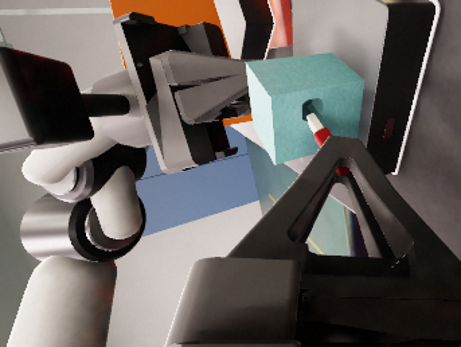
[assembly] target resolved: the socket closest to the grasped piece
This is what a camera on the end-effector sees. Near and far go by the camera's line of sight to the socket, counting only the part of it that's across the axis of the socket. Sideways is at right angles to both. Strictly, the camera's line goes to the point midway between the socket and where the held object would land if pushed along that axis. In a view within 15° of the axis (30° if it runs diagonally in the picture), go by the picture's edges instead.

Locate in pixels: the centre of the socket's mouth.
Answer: [312, 110]
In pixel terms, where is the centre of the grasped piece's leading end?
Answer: [311, 119]
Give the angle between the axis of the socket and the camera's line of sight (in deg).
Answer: 39 deg
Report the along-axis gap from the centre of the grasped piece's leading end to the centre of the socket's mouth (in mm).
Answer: 1.2 mm
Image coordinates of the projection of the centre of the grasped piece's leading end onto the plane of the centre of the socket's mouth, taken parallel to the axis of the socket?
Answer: [310, 118]
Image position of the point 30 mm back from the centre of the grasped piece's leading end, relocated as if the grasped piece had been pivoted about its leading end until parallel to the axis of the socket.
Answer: [340, 156]
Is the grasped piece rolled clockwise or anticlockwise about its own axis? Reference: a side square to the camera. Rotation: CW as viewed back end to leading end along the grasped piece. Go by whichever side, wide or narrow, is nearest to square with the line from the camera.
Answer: Clockwise
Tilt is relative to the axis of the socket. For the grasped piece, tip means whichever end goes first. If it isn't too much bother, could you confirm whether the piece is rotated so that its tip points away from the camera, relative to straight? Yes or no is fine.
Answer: No
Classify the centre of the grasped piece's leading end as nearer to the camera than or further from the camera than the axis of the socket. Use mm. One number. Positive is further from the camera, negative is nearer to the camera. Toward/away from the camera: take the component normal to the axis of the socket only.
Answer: 2.9
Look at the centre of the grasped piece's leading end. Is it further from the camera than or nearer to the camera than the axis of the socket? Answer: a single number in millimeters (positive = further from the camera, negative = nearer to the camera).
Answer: 2.9
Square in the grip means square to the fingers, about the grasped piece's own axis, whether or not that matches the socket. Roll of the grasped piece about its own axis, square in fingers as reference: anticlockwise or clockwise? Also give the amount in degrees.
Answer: Anticlockwise, 14 deg
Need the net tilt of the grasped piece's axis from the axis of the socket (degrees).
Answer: 10 deg
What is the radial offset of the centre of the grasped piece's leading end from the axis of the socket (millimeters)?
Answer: 4.5 mm
